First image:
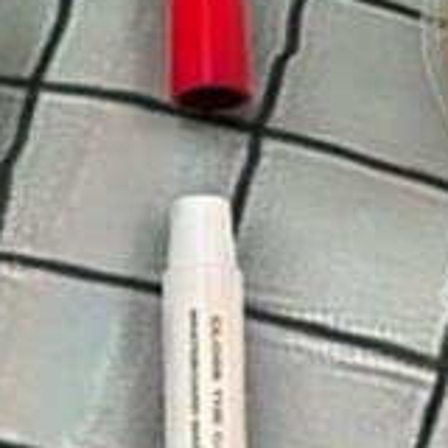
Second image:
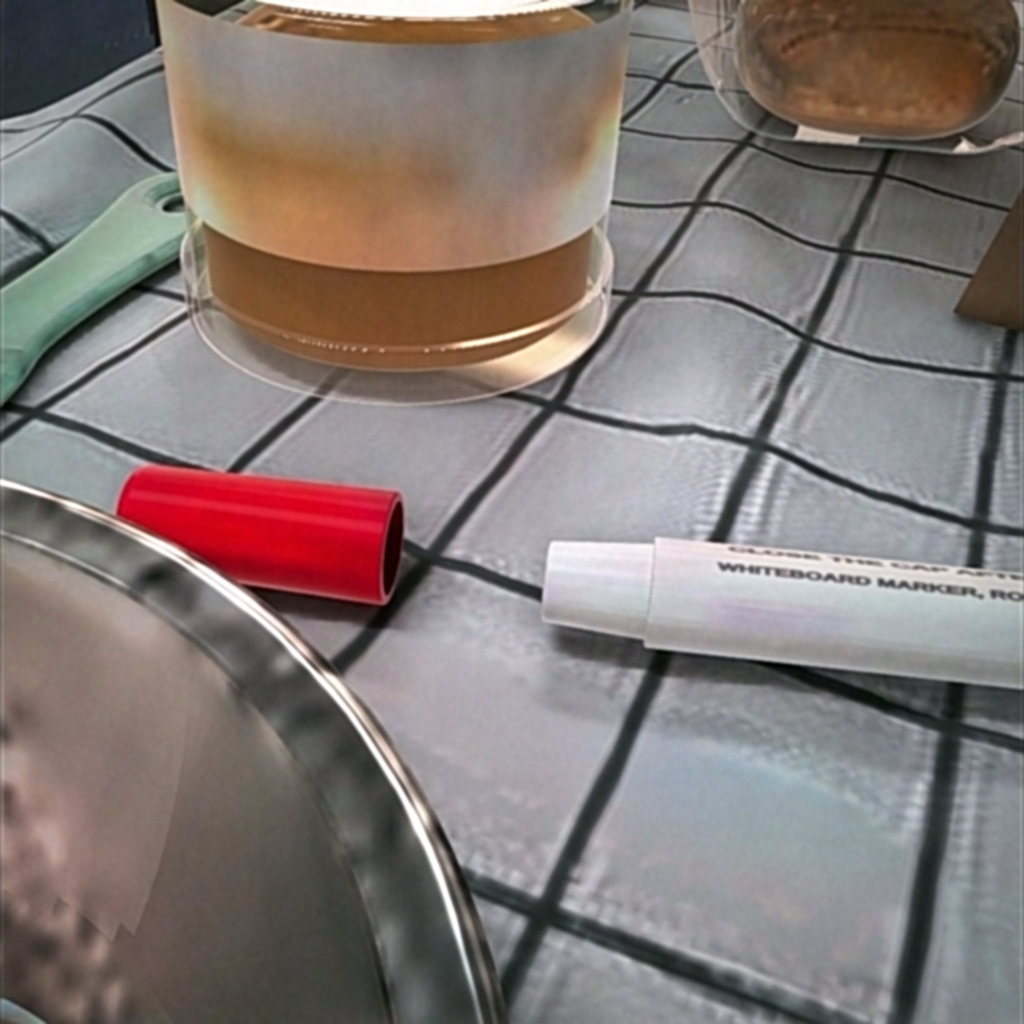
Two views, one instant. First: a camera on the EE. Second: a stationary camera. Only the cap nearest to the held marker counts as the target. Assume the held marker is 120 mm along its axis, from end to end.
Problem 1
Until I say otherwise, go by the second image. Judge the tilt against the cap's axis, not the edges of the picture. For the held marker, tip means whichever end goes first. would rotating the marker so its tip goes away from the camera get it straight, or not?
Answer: no
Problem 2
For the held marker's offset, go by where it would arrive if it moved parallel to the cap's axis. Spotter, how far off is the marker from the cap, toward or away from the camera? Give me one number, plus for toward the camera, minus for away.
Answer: +2 mm
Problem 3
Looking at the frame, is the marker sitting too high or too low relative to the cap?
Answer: Too low
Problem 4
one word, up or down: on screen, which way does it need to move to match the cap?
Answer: up
